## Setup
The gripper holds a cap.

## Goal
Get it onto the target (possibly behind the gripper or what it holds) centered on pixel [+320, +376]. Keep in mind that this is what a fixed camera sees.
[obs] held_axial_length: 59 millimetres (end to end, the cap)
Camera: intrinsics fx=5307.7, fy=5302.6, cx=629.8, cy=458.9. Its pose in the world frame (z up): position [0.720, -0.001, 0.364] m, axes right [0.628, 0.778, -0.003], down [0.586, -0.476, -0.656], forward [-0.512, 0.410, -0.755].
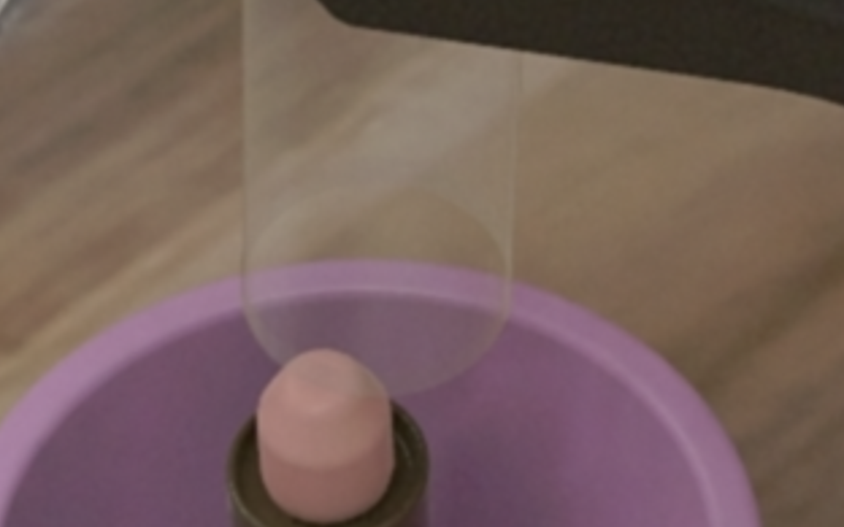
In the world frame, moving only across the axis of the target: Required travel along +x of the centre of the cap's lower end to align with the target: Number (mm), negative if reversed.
-5.7
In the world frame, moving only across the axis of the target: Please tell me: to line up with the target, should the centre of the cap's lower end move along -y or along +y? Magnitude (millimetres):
-y, 1.5 mm
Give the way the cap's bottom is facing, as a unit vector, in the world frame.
[-0.05, -0.03, -1.00]
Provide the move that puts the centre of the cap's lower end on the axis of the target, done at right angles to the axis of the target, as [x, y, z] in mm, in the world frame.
[-5.7, -1.5, 0.0]
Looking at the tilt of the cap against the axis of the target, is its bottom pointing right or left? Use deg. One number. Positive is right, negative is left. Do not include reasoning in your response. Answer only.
-3
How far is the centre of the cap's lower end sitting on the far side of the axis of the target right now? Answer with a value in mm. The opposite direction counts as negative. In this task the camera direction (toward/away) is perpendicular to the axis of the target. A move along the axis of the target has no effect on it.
-3.9
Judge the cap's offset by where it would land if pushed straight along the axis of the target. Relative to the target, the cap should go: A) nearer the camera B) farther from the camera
B
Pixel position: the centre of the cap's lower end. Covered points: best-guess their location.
(376, 288)
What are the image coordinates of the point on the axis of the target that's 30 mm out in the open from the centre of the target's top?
(299, 84)
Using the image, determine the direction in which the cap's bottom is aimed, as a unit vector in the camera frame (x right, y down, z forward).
[-0.05, 0.64, 0.77]
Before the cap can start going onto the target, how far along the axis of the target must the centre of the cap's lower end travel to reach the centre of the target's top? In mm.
13.2 mm
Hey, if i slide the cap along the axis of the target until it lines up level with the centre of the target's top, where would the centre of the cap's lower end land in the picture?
(384, 412)
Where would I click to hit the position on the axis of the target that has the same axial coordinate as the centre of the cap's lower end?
(311, 252)
